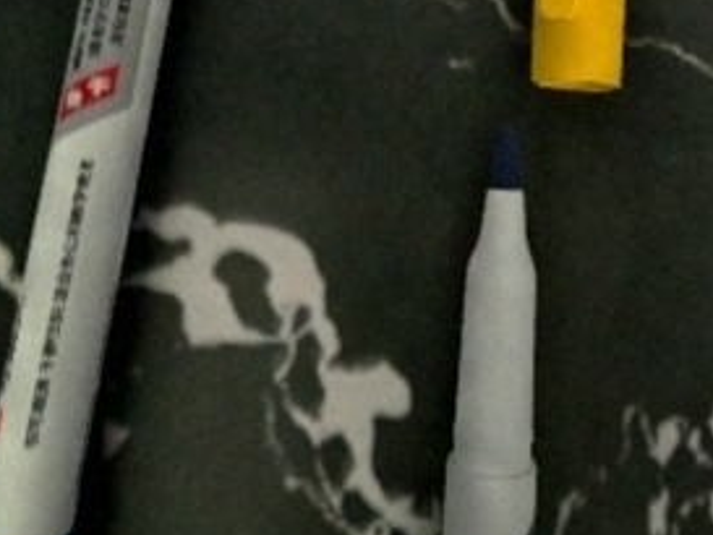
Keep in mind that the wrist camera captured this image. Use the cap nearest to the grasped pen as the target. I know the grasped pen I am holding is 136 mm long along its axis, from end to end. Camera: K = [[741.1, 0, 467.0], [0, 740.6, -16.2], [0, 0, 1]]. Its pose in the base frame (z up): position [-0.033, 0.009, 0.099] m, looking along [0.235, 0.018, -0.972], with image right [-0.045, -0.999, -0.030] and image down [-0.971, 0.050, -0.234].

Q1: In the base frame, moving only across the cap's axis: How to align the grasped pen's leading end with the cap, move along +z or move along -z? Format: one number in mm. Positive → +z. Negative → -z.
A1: 0
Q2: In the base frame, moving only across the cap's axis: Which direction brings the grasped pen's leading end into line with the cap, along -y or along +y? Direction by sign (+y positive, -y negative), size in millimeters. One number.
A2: -8
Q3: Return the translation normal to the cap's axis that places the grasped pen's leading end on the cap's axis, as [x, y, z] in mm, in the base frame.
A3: [-1.0, -7.9, 0.3]
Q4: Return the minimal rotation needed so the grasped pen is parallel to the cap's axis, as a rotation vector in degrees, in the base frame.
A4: [0, 0, -1]
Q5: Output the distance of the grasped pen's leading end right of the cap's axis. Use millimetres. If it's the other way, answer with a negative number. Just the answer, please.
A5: -8
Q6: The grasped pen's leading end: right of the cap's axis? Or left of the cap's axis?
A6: Left
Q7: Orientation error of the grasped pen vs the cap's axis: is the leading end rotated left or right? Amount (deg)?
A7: 1° left
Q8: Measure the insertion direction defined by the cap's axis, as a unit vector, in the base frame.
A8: [0.99, -0.12, 0.01]
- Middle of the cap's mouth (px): (575, 85)
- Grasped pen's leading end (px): (508, 127)
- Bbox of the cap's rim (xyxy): [537, 80, 613, 89]
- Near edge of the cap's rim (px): (577, 81)
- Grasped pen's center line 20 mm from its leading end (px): (499, 300)
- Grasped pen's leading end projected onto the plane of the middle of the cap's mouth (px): (511, 80)
